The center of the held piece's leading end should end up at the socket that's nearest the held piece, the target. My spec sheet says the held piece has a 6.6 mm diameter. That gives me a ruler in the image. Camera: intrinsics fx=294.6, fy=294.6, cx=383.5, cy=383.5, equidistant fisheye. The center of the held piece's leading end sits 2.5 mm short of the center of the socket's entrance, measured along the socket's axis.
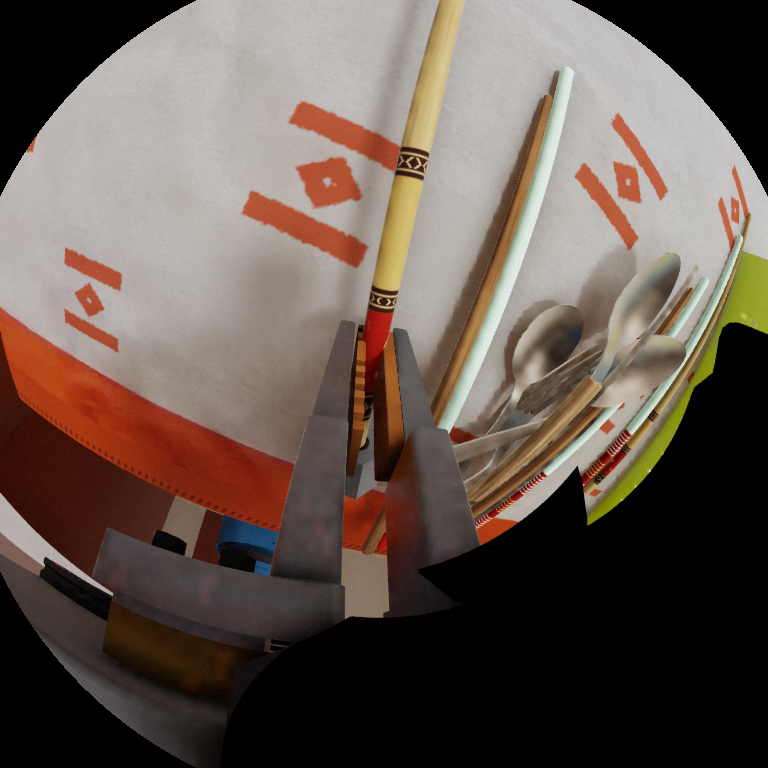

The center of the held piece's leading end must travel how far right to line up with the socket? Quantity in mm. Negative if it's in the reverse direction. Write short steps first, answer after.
Leading end at (354, 442), socket at (357, 441)
Gap along the axis ≈ 2.5 mm
Pushed straight in, it lands at (354, 447)
Its miss has a component of 2.0 px left
Scale that way ≈ 2.98 px/mm
Offset = 2.0 / 2.98 = 0.7 mm
=> 0.7
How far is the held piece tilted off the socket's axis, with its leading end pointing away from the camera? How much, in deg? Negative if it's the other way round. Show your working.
If it were straight, the held piece would be seen about 43° from end-on
It's seen about 44° from end-on
Its tail end leans 44 - 43 = 1° away from the camera, so its leading end points toward the camera
=> -1
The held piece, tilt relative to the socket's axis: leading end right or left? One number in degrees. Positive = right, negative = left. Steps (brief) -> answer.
Leading end at (354, 442)
50 mm back along its center line: (384, 292)
If it were straight, that would be at (381, 292)
The difference has a component of 2.7 px right
At about 4.31 px/mm, that's 2.7 / 4.31 = 0.6 mm
Its tail end leans asin(0.6 / 50) = 1° that way, so its leading end points left
=> -1
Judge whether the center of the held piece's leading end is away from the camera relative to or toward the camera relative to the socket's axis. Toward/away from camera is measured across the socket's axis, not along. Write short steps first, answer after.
Leading end at (354, 442), socket at (357, 441)
Gap along the axis ≈ 2.5 mm
Pushed straight in, it lands at (354, 447)
Its miss has a component of 6.2 px toward the camera
Scale that way ≈ 2.19 px/mm
Offset = 6.2 / 2.19 = 2.8 mm
=> toward
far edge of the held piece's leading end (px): (356, 435)
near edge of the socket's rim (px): (355, 450)
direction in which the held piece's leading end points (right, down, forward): [-0.19, 0.81, 0.56]
